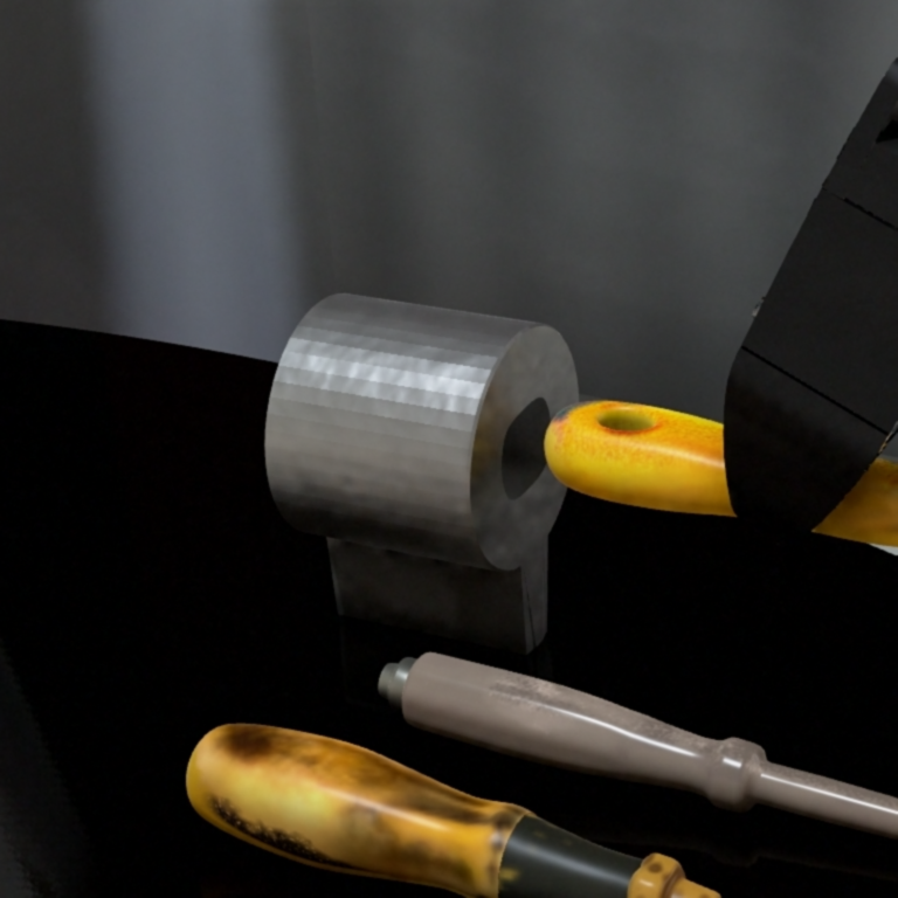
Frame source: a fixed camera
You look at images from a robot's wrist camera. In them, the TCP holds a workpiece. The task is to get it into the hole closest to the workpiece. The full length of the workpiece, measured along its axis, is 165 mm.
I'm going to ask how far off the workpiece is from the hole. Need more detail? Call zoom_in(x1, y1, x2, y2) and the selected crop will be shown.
zoom_in(370, 260, 770, 660)
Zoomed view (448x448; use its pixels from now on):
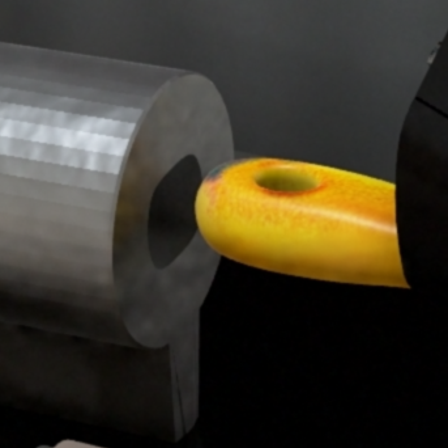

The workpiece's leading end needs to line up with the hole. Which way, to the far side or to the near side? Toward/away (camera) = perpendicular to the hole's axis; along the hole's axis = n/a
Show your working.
Leading end at (197, 199), hole at (175, 211)
Gap along the axis ≈ 6.8 mm
Pushed straight in, it lands at (160, 192)
Its miss has a component of 18.3 px to the near side
Scale that way ≈ 2.5 px/mm
Offset = 18.3 / 2.5 = 7.3 mm
=> Far side

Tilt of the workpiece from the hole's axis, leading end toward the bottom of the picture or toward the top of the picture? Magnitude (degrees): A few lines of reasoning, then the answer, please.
Leading end at (197, 199)
30 mm back along its center line: (366, 231)
If it were straight, that would be at (367, 228)
The difference has a component of 3.2 px toward the bottom of the picture
At about 6.31 px/mm, that's 3.2 / 6.31 = 0.5 mm
Its tail end leans asin(0.5 / 30) = 1° that way, so its leading end points toward the top of the picture
=> Up, 1 degree

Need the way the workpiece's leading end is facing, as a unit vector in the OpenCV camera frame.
[-0.88, -0.17, 0.45]
